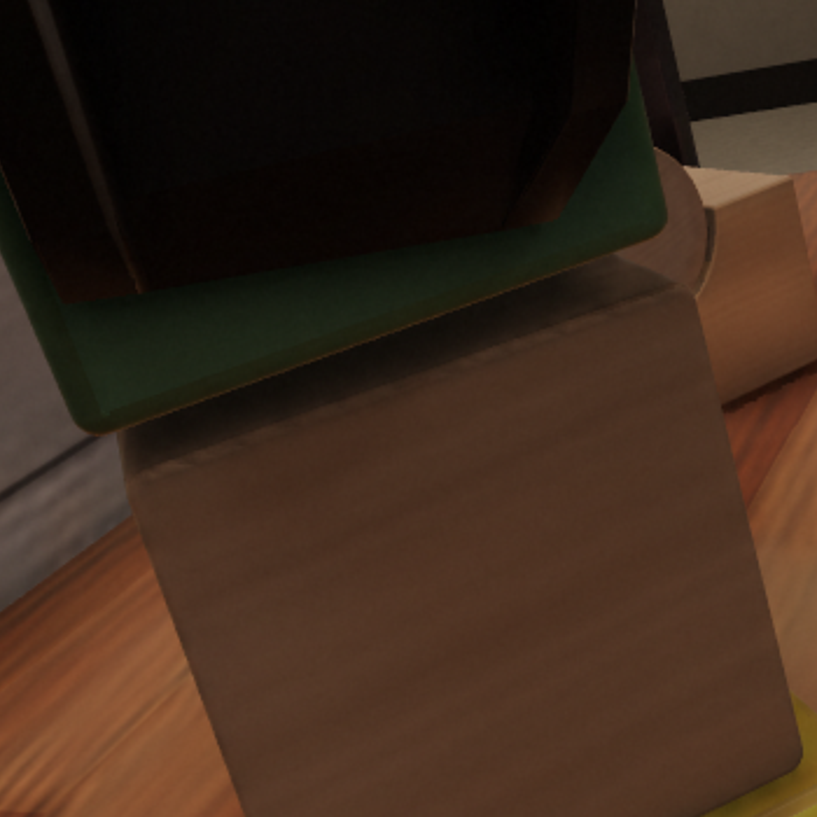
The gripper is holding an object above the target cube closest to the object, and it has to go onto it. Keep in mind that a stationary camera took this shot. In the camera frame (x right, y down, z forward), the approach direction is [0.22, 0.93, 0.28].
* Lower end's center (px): [341, 251]
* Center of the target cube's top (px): [362, 309]
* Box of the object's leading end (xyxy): [67, 119, 682, 455]
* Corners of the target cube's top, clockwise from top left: [95, 335], [517, 201], [695, 277], [116, 481]
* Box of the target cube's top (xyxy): [95, 201, 695, 481]
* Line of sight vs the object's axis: 71 degrees
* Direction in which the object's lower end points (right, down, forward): [0.21, 0.89, 0.40]
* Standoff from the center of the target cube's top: 4.0 mm
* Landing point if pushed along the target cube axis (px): [361, 319]
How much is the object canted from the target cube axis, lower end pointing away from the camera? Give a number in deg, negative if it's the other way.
7
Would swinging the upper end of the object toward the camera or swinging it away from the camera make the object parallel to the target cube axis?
Away
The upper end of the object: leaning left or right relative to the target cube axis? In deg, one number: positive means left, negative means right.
1
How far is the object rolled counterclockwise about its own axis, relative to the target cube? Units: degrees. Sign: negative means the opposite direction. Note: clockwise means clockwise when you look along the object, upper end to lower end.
-2
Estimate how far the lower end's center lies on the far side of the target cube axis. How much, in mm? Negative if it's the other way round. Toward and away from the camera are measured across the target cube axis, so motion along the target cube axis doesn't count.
-2.0
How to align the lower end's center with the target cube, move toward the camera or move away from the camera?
Away
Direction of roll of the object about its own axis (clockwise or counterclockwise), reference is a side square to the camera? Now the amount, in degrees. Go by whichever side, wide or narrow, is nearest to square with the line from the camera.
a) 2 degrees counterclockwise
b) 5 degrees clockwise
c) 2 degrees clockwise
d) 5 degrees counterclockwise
d
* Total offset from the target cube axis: 2.0 mm
